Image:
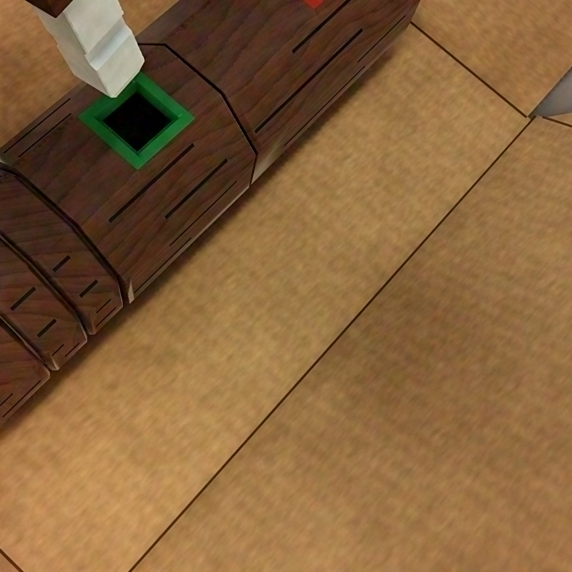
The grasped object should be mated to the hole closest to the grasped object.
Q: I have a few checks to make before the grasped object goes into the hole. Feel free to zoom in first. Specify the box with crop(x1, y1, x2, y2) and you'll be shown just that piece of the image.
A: crop(0, 0, 260, 260)
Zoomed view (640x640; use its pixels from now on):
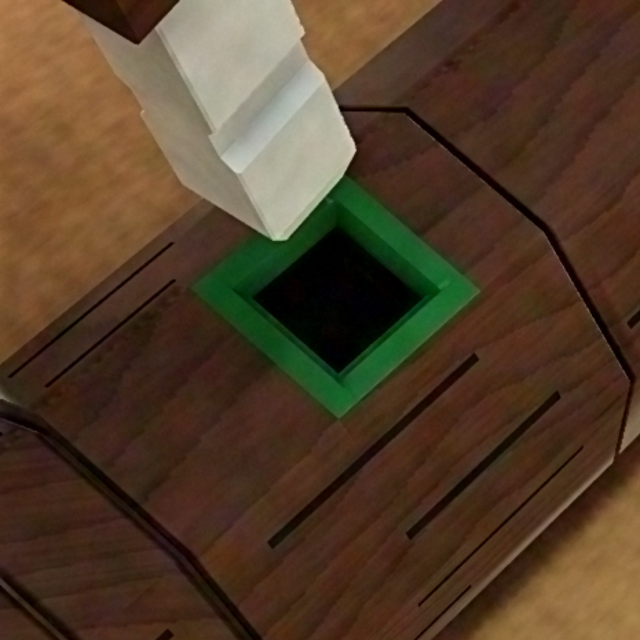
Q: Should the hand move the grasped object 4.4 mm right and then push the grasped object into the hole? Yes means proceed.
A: No. Swing the grasped object's top 13.8° right and 4.1° closer to the camera, pivoting on its bottom. Turn it 4.7° clockwise, as seen from its top. Then make that move, and slide it straight in.
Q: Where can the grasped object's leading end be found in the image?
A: [280, 188]
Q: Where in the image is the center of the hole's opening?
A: [336, 290]
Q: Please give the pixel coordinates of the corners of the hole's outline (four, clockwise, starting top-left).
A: [238, 288], [335, 206], [433, 291], [337, 376]
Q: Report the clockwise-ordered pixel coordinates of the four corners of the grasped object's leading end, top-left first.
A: [275, 127], [354, 174], [286, 251], [207, 202]
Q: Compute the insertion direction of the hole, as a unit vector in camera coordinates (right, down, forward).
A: [-0.15, 0.31, 0.94]
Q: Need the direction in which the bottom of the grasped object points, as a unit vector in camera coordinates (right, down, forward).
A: [0.10, 0.34, 0.94]
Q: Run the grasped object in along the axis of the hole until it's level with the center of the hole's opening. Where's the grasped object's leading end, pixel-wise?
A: [293, 288]
